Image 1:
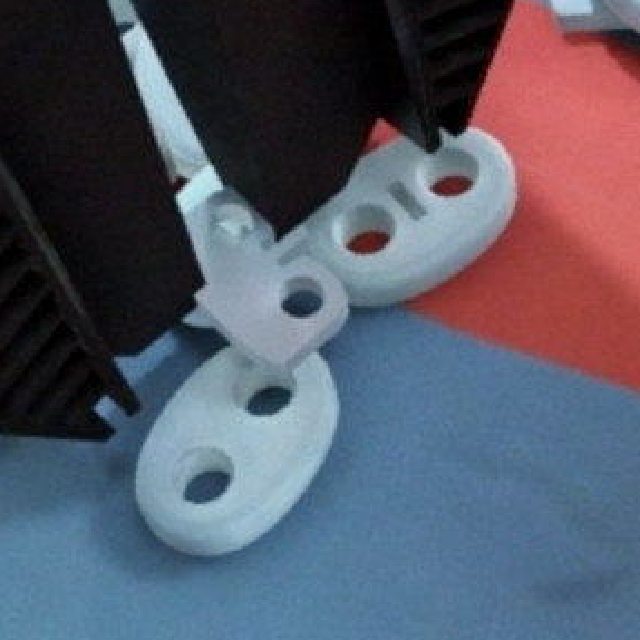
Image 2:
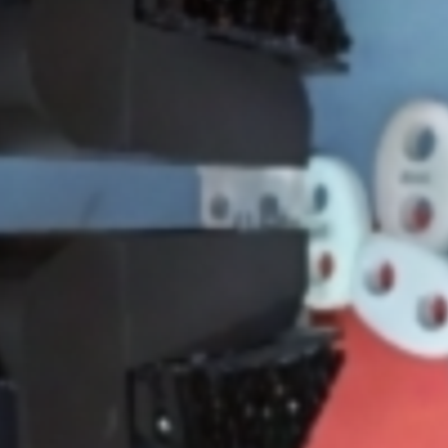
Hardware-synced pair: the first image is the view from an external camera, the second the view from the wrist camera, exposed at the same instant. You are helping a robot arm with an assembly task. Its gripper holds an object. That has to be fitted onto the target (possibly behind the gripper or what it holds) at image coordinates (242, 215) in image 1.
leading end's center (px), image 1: (258, 282)
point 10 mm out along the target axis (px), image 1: (223, 159)
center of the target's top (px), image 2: (314, 231)
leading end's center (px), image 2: (258, 200)
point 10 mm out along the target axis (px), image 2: (277, 231)
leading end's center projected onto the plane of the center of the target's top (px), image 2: (268, 200)
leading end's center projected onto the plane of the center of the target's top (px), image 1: (263, 296)
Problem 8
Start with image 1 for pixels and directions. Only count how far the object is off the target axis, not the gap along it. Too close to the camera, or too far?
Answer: Too close.
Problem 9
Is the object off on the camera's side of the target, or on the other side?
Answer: the camera's side
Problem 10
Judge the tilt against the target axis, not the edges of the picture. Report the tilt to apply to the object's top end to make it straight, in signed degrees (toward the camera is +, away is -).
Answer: -6.7°
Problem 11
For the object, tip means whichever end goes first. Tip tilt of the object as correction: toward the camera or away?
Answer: As correction, the tip should be tilted 6.7° toward the camera.
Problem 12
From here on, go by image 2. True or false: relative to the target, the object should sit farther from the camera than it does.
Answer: False
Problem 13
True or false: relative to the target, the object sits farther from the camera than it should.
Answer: True
